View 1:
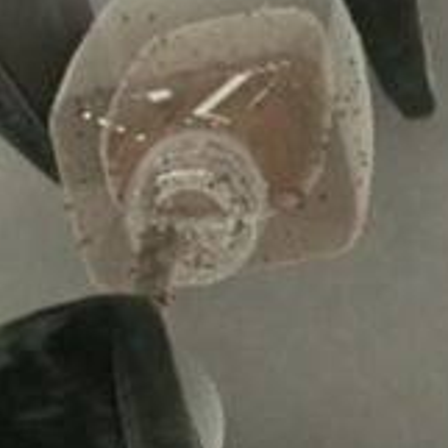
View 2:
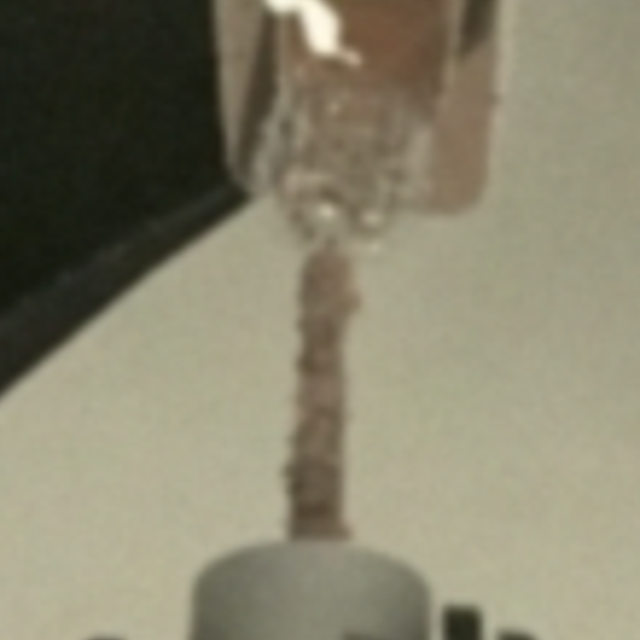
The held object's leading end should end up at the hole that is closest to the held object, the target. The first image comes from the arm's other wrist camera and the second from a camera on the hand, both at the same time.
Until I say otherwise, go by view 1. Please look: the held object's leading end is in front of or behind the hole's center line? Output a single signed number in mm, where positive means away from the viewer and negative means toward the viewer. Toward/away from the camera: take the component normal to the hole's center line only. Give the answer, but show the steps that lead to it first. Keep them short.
View 1: leading end at (166, 237), hole at (190, 226)
View 2: leading end at (329, 255), hole at (331, 222)
Let g be the gap along the axis, d the offset away from view 1's camera, and s the offset to the right in view 1
s ≈ -1.6 mm
In view 1 it looks 1.4 mm out along the axis: 0.42 g + 0.91 d + 0.01 s = 1.4
In view 2 it looks 2.2 mm out along the axis: 0.81 g + 0.24 d - 0.54 s = 2.2
Solving: g = 1.4 mm, d = 0.9 mm
Answer: 0.9
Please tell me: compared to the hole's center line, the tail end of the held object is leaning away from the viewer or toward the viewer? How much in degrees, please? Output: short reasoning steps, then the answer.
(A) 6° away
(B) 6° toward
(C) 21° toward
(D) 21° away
If it were straight, the held object would be seen about 25° from end-on
It's seen about 31° from end-on
Its tail end leans 31 - 25 = 6° away from the viewer, so its leading end points toward the viewer
Answer: A
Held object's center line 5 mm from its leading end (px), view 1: (159, 269)
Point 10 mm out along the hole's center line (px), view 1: (175, 278)
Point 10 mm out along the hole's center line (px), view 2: (309, 347)
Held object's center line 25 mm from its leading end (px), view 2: (314, 591)
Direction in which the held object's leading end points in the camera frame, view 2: [0.04, -0.84, 0.55]
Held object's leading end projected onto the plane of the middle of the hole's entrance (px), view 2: (332, 240)
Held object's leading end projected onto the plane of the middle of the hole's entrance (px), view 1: (168, 231)
